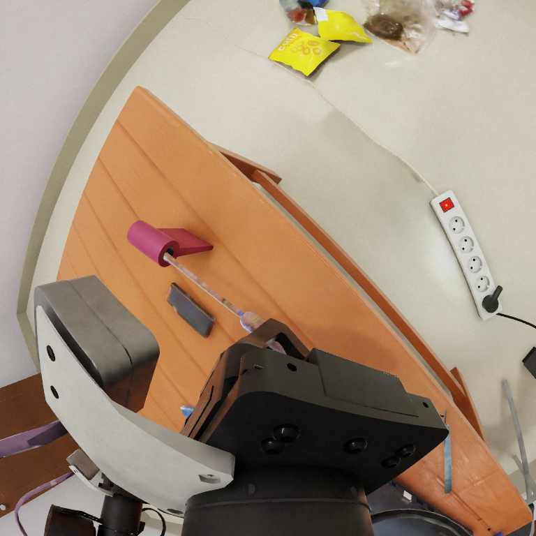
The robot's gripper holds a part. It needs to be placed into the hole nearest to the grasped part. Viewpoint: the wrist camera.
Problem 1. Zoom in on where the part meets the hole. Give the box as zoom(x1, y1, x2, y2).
zoom(130, 210, 230, 310)
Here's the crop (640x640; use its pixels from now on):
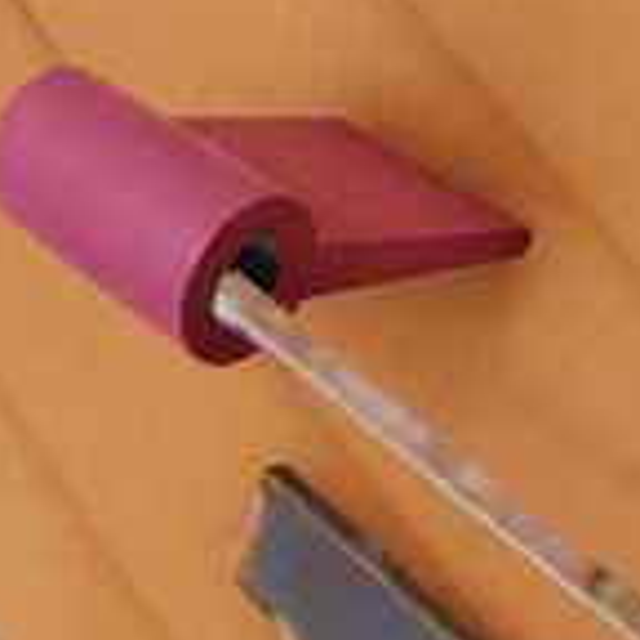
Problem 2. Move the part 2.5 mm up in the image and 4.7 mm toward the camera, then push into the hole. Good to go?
Not yet. That move goes the wrong way. Tilt the part's back end 4.1 deg up in the image and 2.6 deg toward the camera, pivoting on its leading end. Move the part 2.5 mm up in the image and 4.7 mm away from the camera. Then push it straight in.
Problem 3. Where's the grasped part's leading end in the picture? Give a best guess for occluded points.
(222, 289)
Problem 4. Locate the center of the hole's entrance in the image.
(250, 282)
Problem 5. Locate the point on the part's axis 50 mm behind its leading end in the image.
(545, 549)
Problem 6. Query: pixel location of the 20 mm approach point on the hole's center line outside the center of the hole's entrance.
(371, 363)
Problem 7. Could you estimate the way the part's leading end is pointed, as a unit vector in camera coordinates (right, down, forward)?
[-0.80, -0.53, 0.28]
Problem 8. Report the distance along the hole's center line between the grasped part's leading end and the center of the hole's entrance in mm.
0.7 mm
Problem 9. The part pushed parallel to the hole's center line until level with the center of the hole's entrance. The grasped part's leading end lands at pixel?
(218, 286)
